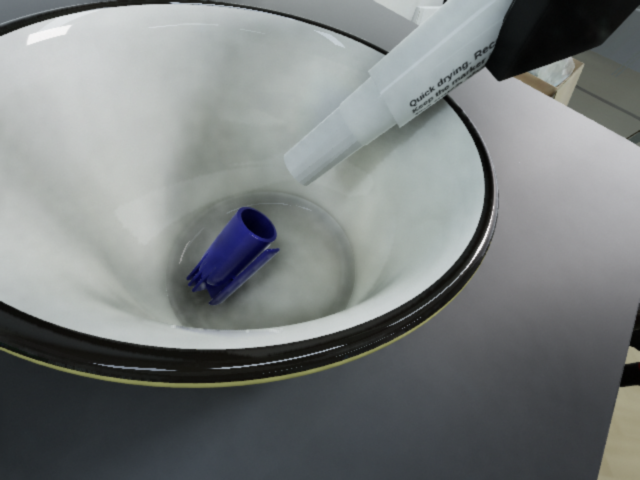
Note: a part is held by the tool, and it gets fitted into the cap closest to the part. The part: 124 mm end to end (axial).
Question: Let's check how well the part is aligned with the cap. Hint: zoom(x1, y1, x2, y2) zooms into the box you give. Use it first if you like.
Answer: zoom(180, 10, 450, 280)
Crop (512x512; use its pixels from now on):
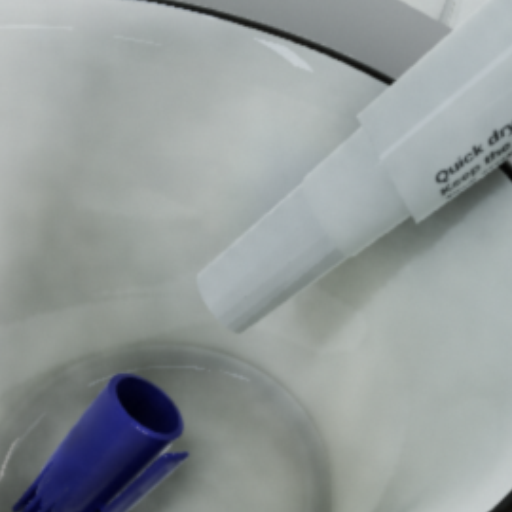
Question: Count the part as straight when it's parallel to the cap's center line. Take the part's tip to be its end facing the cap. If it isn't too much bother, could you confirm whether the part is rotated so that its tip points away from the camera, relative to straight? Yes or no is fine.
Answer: Yes
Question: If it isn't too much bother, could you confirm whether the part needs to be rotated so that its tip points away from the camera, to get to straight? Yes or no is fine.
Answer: No
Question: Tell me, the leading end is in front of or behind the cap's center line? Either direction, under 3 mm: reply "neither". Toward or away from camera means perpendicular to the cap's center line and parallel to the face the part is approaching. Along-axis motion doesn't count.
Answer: neither
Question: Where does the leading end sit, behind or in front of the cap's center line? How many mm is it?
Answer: behind, 2.4 mm
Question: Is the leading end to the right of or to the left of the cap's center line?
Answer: left
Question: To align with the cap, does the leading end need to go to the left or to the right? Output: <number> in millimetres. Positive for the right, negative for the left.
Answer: +2.1
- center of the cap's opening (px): (148, 405)
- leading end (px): (223, 302)
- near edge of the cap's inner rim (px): (135, 420)
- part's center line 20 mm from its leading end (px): (324, 221)
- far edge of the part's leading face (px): (233, 292)
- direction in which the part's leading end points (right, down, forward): [-0.77, 0.43, 0.48]
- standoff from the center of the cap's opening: 22.7 mm
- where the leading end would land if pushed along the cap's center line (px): (144, 392)
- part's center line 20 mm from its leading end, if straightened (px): (311, 201)
